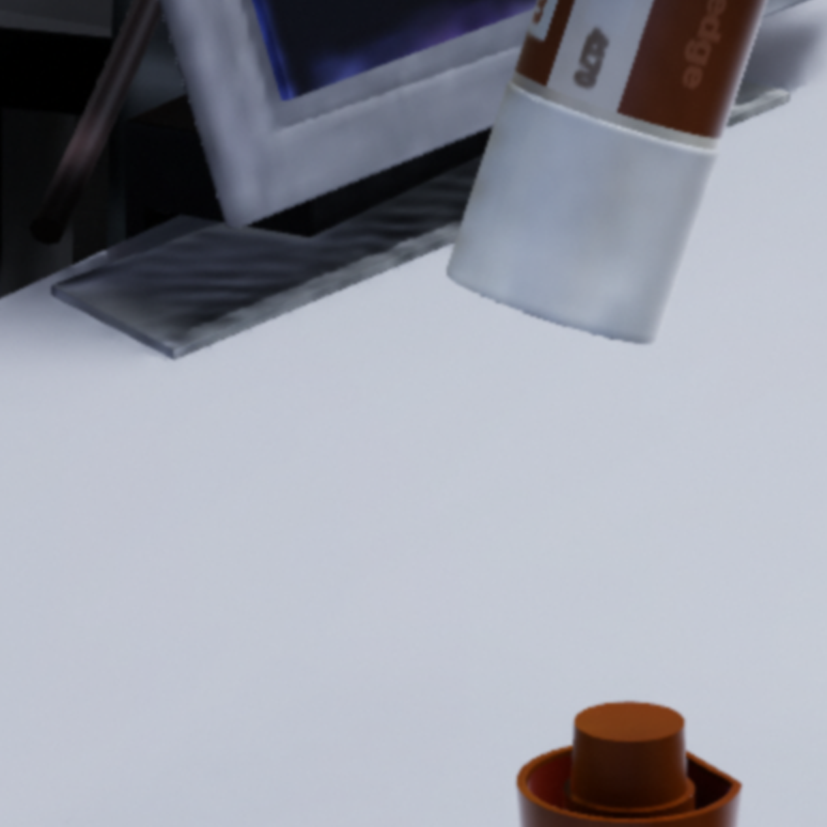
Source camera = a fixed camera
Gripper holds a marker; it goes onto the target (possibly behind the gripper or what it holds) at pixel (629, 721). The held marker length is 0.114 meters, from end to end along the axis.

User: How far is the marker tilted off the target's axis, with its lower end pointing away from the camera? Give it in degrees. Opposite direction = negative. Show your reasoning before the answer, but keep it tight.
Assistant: If it were straight, the marker would be seen about 72° from end-on
It's seen about 83° from end-on
Its tail end leans 83 - 72 = 11° away from the camera, so its lower end points towards the camera
So: -11

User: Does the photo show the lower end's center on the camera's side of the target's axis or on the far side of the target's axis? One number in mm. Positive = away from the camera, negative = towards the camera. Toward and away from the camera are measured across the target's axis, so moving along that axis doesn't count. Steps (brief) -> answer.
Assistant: Lower end at [550, 309], target at [629, 721]
Gap along the axis ≈ 37.6 mm
Pushed straight on, it lands at [549, 748]
Its miss has a component of 27.6 px towards the camera
Scale that way ≈ 4.37 px/mm
Offset = 27.6 / 4.37 = 6.3 mm
So: -6.3

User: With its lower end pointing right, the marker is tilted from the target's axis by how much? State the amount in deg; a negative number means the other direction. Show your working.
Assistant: Lower end at [550, 309]
20 mm back along its center line: [628, 72]
If it were straight, that would be at [550, 69]
The difference has a component of 77.6 px right
At about 12.59 px/mm, that's 77.6 / 12.59 = 6.2 mm
Its tail end leans asin(6.2 / 20) = 18° that way, so its lower end points left
So: -18
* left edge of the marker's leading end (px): [444, 274]
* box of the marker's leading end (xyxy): [444, 272, 656, 346]
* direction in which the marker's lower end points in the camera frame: [-0.31, 0.94, 0.12]
